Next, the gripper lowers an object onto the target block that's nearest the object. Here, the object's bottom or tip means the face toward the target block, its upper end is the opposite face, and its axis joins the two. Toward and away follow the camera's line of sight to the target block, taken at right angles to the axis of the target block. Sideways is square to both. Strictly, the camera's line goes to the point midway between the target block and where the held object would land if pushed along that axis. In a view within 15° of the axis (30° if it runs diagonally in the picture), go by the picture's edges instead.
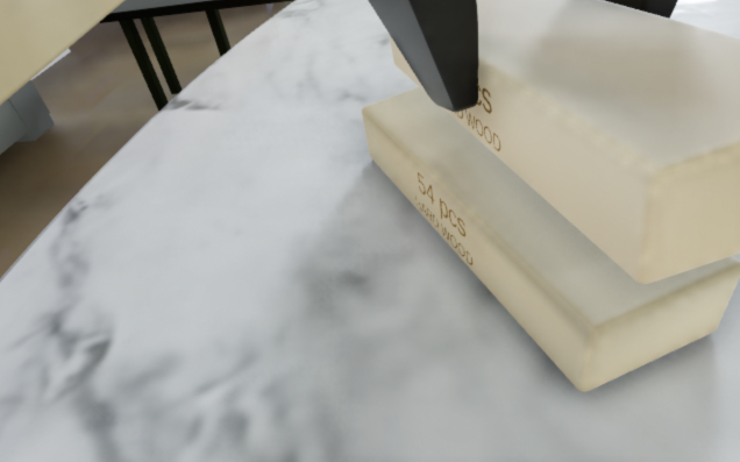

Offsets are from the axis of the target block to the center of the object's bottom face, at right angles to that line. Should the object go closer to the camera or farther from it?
Farther
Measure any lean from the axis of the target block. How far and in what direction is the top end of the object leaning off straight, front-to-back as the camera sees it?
2° away from the camera
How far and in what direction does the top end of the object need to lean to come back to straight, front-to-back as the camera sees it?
2° toward the camera
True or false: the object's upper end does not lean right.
true
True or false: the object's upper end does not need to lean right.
false
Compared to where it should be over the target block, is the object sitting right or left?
right
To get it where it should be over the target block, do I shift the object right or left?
left
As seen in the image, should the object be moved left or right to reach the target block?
Left
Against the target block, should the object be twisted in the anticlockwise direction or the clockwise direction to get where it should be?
anticlockwise
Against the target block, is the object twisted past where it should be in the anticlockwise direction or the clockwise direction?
clockwise
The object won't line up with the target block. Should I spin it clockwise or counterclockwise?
Spin it 7° counterclockwise.
